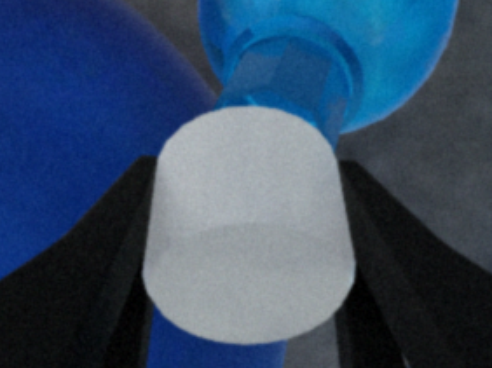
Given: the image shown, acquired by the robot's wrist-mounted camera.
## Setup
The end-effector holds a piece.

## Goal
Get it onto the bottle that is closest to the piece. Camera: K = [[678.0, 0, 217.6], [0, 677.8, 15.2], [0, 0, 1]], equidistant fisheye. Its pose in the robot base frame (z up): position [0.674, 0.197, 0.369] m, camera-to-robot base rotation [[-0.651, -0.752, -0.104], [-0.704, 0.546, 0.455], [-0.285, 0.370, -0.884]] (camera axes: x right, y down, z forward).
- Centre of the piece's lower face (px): (246, 179)
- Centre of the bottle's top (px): (266, 143)
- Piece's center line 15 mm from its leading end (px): (248, 244)
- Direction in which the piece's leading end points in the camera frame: [0.02, -0.48, 0.88]
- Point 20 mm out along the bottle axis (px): (239, 207)
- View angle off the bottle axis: 35°
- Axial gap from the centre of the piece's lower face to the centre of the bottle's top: 1.4 cm
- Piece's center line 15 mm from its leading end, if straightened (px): (221, 234)
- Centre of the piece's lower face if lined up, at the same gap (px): (247, 187)
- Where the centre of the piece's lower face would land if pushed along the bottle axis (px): (265, 135)

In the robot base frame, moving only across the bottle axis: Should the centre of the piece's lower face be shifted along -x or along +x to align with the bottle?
-x

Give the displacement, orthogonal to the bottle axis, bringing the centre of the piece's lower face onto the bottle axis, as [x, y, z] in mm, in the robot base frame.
[-1.5, 1.0, 0.0]

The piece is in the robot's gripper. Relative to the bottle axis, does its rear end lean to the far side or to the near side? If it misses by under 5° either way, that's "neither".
neither

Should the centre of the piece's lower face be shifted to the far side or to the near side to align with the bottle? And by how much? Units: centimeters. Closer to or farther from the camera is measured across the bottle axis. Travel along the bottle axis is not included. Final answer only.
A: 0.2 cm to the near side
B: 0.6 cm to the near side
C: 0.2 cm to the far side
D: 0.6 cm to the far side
C

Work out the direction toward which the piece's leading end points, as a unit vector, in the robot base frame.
[0.26, 0.13, -0.96]

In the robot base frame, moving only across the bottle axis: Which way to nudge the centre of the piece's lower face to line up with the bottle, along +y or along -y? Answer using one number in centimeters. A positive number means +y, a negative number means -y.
+0.1
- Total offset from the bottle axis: 0.2 cm
